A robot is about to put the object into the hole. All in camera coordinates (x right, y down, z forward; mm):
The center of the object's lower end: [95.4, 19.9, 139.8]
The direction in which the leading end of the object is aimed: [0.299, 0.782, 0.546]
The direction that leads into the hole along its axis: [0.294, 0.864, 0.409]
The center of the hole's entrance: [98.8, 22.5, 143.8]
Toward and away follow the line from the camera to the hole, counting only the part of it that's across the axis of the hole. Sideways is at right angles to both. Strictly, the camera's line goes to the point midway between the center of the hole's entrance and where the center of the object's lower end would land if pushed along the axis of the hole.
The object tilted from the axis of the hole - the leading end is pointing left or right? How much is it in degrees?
Left, 4 deg

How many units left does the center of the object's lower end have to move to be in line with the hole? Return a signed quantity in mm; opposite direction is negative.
-0.5

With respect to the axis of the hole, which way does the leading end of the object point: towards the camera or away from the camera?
Away

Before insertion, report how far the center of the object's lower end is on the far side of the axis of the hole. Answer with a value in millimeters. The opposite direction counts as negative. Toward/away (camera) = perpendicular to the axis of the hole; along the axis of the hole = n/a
-3.1
